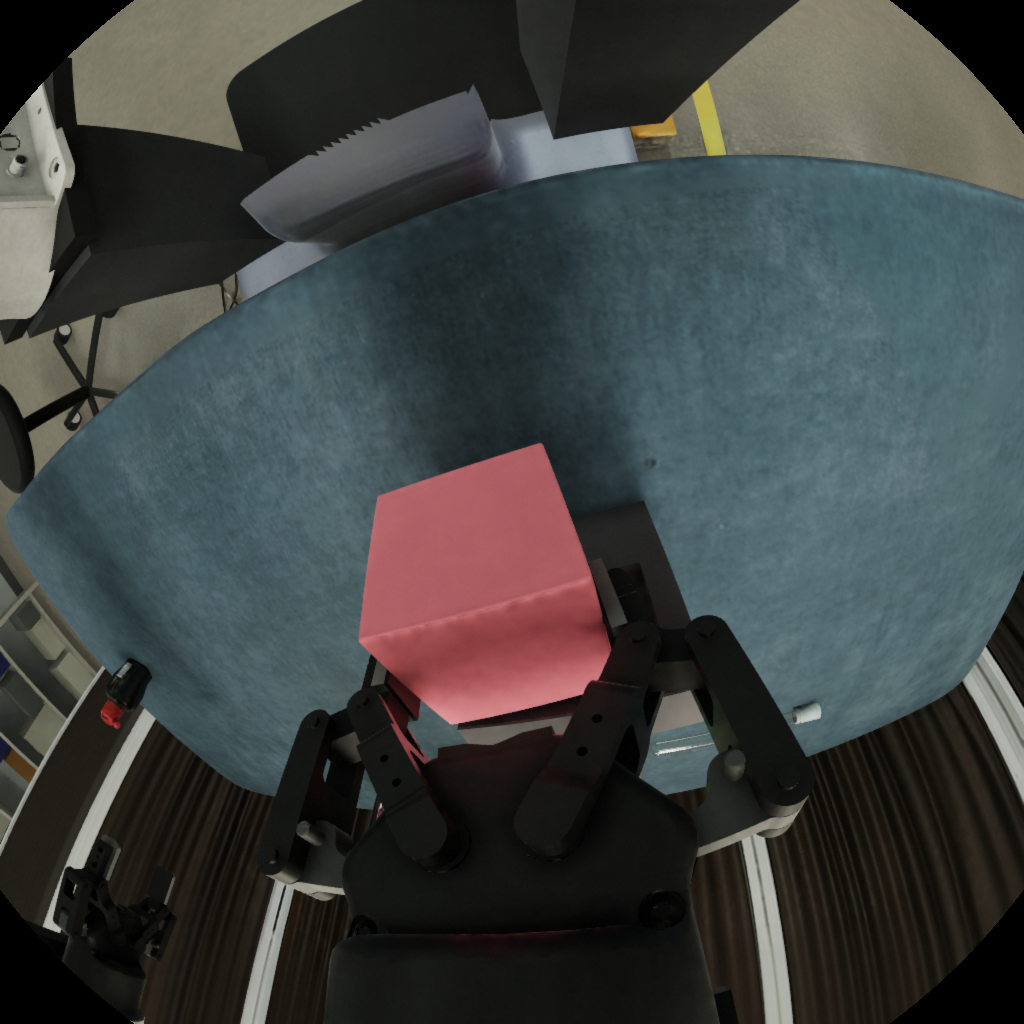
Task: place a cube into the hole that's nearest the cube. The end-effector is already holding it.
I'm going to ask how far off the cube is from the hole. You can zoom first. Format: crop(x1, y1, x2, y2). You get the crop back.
crop(280, 340, 820, 880)
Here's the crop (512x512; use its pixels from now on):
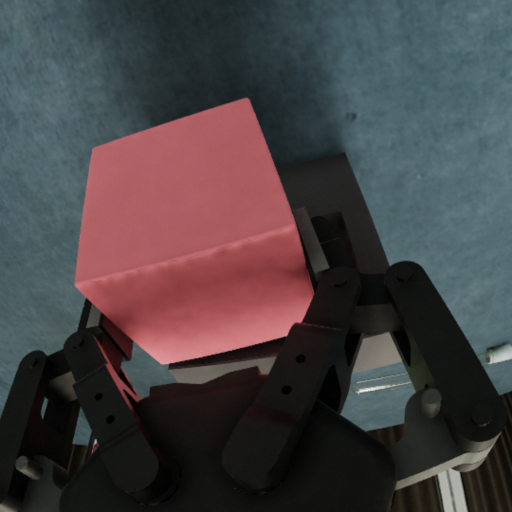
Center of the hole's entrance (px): (283, 270)
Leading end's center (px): (227, 282)
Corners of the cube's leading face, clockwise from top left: (156, 245), (283, 208), (320, 327), (161, 365)
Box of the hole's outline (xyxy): [210, 209, 370, 341]
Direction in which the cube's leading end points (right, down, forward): [0.28, 0.71, 0.65]
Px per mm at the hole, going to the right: 2.1
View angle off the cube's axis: 34°
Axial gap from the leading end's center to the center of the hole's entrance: 9.4 mm
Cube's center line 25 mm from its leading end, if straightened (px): (210, 245)
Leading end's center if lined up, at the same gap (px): (279, 257)
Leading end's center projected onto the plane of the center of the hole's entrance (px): (233, 295)
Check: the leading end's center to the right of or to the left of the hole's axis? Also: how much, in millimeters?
26.6 mm left
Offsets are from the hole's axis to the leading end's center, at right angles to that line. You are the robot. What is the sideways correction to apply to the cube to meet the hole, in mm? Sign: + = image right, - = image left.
+26.6 mm
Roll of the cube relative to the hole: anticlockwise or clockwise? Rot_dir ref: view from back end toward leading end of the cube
Anticlockwise
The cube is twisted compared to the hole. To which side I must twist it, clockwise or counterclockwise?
Clockwise
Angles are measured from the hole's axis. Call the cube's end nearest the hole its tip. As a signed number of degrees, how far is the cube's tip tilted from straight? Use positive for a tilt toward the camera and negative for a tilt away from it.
-11°
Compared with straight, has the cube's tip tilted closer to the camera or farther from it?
Farther from the camera.
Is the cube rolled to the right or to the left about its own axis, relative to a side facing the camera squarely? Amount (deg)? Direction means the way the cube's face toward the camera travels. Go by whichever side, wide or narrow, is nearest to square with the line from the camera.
16° left
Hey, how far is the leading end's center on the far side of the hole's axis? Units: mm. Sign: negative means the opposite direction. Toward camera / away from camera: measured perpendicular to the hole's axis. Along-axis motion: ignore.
-3.5
